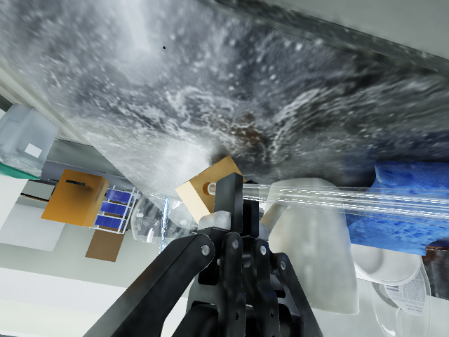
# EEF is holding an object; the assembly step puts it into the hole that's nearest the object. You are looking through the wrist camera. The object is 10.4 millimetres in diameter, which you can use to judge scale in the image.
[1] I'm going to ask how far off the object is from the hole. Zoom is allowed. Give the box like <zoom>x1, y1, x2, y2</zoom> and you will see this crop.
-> <zoom>160, 130, 260, 230</zoom>
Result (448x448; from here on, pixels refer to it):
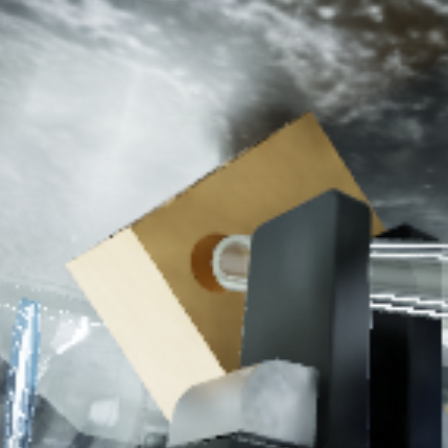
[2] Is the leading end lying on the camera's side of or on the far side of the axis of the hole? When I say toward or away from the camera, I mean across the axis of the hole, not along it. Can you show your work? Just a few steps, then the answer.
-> Leading end at x=235, y=262, hole at x=218, y=262
Gap along the axis ≈ 2.0 mm
Pushed straight in, it lands at x=231, y=264
Its miss has a component of 11.8 px away from the camera
Scale that way ≈ 4.85 px/mm
Offset = 11.8 / 4.85 = 2.4 mm
Answer: Far side
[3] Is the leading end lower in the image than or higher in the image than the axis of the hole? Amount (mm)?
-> 1.0 mm lower
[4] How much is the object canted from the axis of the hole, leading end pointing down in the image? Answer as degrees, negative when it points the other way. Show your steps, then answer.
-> Leading end at x=235, y=262
50 mm back along its center line: x=420, y=278
If it were straight, that would be at x=387, y=207
The difference has a component of 78.4 px down in the image
At about 7.27 px/mm, that's 78.4 / 7.27 = 10.8 mm
Its rear end leans asin(10.8 / 50) = 12° that way, so its leading end points up in the image
Answer: -12
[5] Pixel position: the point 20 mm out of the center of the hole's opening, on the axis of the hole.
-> x=266, y=244
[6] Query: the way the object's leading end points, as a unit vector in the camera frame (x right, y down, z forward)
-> [-0.56, 0.04, 0.82]
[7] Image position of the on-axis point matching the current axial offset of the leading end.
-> x=222, y=261
